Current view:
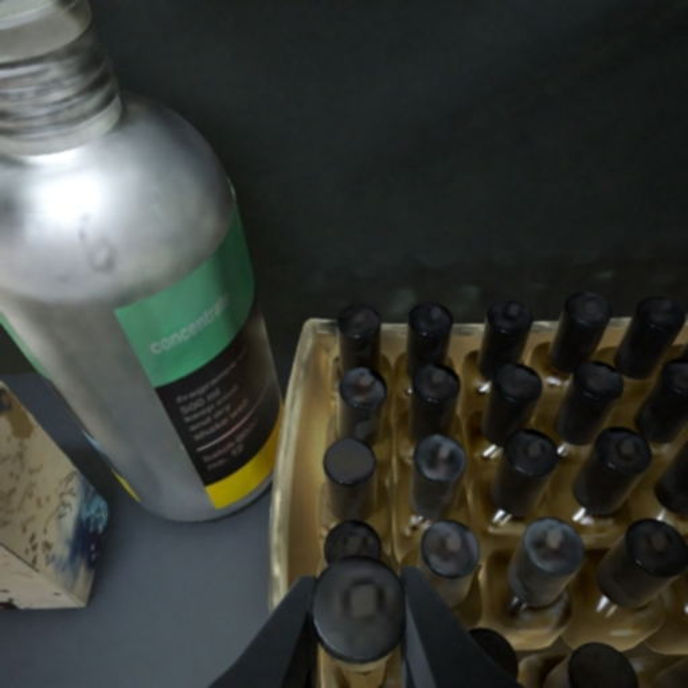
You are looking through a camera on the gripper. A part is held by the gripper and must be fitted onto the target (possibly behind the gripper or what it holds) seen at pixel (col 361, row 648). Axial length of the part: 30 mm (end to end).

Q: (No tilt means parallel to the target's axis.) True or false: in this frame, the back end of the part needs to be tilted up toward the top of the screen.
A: True

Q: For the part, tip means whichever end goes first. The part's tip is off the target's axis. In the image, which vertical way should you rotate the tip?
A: Down

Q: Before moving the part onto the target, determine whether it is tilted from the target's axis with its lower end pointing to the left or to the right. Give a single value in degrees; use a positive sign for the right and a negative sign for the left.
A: -1.1

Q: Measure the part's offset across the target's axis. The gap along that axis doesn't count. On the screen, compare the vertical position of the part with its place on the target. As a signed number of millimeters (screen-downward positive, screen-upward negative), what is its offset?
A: +3.4 mm

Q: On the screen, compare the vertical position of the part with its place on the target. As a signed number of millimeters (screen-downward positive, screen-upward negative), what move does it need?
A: -3.4 mm
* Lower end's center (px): [359, 626]
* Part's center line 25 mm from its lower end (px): [358, 610]
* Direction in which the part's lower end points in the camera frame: [0.03, 0.51, 0.86]

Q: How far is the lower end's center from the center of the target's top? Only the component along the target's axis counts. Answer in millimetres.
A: Can't tell exactly from nearly end-on: about 26 to 43 mm. A side view would help.
